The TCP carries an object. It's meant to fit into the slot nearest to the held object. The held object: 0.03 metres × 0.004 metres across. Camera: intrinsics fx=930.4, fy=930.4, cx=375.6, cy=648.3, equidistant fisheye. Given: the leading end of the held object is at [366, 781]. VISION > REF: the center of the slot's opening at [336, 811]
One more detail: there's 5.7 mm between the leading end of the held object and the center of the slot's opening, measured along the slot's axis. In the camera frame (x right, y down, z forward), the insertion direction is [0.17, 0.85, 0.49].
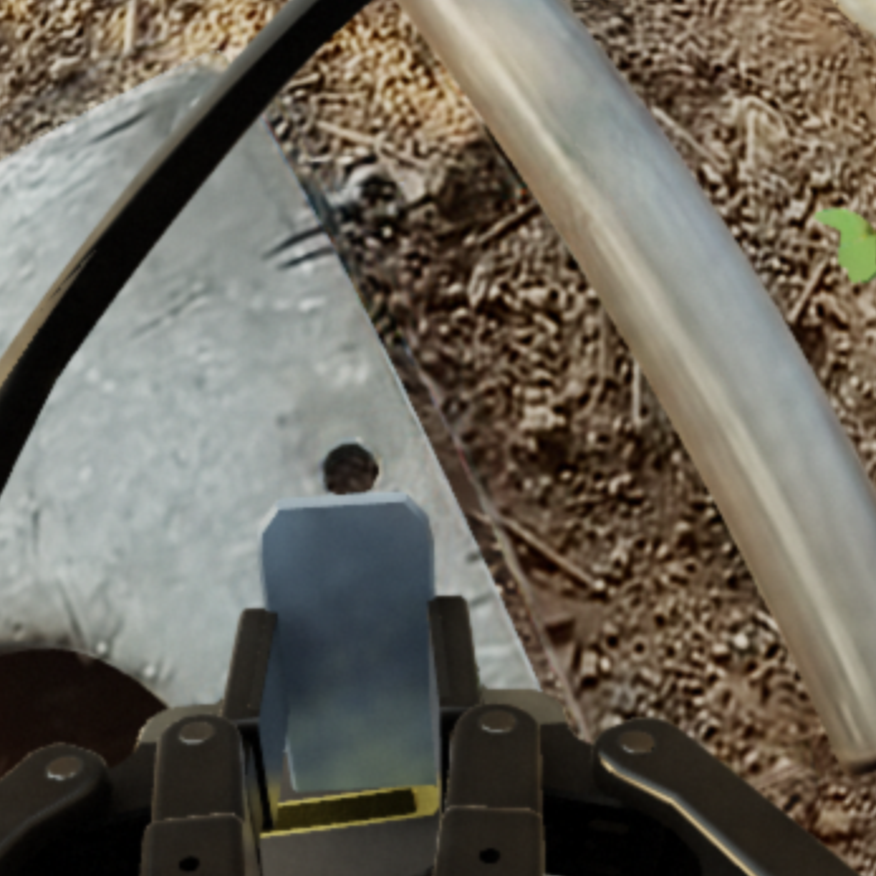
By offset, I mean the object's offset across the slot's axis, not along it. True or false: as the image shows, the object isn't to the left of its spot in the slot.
True
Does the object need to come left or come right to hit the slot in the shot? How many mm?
Left, 7.4 mm
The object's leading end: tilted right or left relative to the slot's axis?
left
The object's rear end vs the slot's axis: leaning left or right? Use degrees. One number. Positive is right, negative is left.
5
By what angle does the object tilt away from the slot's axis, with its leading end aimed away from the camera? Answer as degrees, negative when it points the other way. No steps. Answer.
6
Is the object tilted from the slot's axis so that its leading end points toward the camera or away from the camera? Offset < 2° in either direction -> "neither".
away
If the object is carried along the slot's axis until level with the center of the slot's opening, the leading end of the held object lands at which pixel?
[370, 803]
